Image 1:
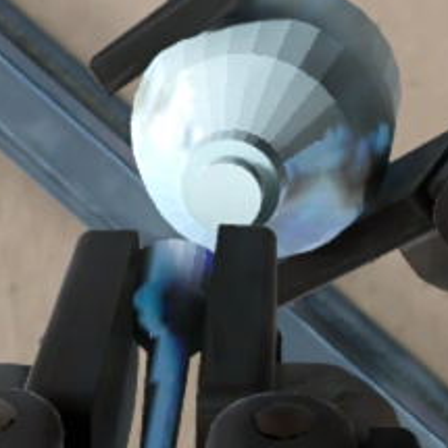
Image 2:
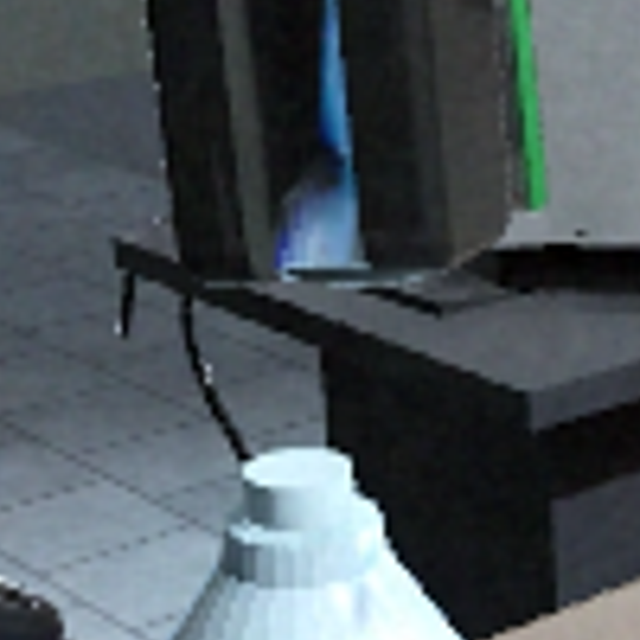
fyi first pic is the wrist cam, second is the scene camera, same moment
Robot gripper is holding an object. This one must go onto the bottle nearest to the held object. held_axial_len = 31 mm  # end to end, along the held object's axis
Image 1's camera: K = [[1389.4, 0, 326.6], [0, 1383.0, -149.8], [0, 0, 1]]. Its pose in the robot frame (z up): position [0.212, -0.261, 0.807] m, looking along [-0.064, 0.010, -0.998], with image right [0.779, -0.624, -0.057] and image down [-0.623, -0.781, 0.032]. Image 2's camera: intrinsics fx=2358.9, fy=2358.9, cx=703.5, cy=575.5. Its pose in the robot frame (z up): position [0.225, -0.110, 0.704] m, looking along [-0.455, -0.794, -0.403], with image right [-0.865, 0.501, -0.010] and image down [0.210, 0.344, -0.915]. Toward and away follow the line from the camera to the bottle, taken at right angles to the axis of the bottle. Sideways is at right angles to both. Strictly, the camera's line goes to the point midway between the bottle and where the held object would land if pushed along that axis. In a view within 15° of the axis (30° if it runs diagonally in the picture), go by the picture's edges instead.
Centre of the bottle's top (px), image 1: (225, 198)
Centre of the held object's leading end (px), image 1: (177, 282)
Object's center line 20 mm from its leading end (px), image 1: (157, 423)
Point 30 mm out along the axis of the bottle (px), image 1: (188, 279)
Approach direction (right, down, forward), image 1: [0.06, -0.03, 1.00]
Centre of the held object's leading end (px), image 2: (347, 274)
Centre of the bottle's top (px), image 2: (297, 467)
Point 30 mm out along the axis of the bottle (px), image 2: (266, 107)
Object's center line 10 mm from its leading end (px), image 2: (347, 153)
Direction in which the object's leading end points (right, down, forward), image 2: [0.00, 1.00, -0.01]
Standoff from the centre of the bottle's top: 15.0 mm
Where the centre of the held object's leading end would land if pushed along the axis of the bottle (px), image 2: (359, 445)
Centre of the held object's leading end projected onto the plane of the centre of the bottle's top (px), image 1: (196, 242)
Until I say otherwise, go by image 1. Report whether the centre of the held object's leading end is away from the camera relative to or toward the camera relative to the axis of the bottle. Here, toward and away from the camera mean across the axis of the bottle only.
Away
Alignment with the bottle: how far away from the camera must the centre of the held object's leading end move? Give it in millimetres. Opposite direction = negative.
-6.7
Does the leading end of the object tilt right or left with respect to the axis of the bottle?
Left
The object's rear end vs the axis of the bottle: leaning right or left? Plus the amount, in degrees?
Right, 13 degrees
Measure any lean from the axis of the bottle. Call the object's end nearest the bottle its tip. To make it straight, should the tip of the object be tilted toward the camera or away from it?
The tip should be tilted 21° away from the camera.
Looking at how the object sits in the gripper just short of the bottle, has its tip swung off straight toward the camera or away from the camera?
Its tip has swung 21° toward the camera.
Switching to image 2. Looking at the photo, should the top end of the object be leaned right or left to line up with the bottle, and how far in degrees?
Left, 5°
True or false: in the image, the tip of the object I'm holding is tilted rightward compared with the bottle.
False
